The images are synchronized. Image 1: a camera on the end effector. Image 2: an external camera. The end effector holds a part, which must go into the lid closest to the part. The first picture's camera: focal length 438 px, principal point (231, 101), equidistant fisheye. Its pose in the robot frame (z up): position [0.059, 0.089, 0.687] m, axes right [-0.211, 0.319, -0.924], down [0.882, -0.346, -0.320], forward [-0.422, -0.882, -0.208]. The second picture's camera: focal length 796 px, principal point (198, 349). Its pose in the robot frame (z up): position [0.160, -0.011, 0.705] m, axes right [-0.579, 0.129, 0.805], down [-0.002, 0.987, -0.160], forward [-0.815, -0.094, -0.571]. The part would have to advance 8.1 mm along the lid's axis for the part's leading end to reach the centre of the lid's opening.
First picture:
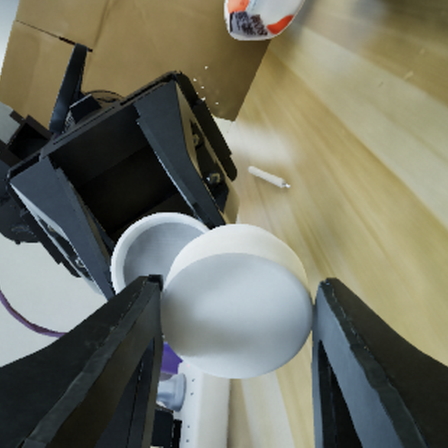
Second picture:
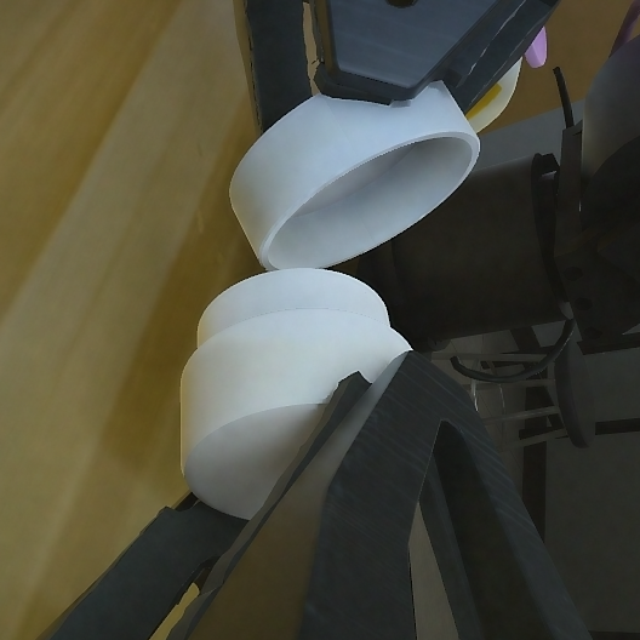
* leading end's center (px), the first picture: (238, 274)
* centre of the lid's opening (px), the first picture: (167, 269)
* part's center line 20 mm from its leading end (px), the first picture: (235, 312)
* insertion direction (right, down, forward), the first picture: [0.02, 0.44, 0.90]
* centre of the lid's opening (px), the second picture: (368, 210)
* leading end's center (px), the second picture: (292, 333)
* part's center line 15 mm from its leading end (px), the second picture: (301, 416)
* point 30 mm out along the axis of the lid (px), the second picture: (475, 401)
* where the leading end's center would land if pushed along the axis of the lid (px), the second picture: (269, 287)
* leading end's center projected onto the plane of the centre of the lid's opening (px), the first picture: (238, 276)

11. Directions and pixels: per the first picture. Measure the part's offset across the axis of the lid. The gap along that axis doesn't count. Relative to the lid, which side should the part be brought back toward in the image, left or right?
Left

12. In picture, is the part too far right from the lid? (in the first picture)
Yes

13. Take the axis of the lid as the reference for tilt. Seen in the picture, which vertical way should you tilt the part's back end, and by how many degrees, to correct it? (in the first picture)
Up, 29°

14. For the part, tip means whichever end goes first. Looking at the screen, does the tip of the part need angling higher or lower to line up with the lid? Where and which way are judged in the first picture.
Lower

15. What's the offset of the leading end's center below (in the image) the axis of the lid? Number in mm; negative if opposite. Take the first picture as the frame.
1.7

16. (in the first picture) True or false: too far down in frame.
True

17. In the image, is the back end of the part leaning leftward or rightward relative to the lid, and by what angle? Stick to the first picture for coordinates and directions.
Leftward, 2°

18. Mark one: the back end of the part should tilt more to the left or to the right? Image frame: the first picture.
right

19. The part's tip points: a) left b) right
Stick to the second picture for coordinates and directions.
b

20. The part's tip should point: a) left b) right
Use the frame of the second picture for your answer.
a

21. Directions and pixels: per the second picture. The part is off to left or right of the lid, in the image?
Left
